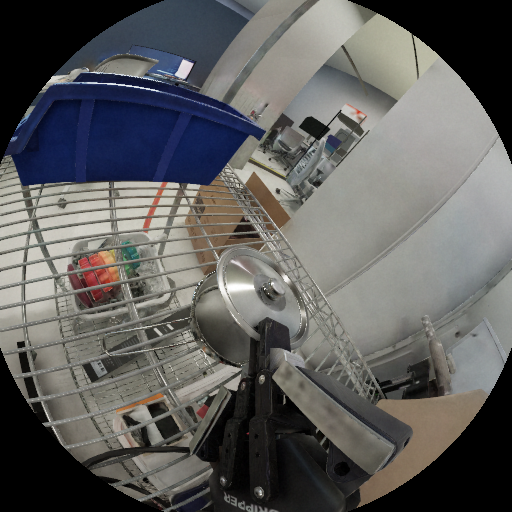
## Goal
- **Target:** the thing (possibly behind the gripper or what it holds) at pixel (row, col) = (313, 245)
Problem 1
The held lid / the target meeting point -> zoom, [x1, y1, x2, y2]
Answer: [180, 230, 360, 410]
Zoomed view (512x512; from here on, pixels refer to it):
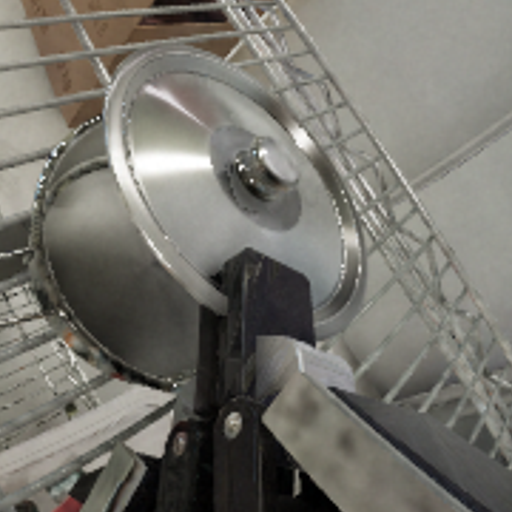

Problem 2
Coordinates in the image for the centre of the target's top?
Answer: (187, 237)

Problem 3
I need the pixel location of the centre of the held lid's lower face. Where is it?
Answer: (247, 184)

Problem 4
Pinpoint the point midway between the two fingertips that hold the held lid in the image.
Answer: (255, 276)

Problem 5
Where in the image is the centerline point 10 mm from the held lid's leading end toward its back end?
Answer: (271, 166)

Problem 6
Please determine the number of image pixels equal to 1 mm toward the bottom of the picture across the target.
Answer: 3.1

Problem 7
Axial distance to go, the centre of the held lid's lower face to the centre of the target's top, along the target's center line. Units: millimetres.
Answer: 29.1 mm

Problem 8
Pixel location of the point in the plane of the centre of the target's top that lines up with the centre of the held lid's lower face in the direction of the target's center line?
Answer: (195, 224)

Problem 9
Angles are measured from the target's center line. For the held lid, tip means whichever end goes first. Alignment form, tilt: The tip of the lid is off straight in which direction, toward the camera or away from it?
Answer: The tip is off straight by 11° toward the camera.

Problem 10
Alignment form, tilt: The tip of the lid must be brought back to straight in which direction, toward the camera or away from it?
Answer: The tip must be brought back 11° away from the camera.

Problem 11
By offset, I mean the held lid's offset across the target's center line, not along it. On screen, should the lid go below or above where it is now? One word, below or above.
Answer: below

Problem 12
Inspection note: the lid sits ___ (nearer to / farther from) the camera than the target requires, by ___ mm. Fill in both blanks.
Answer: Farther from, 5.9 mm

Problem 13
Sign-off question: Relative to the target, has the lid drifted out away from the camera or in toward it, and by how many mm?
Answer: Out away from the camera, 5.9 mm
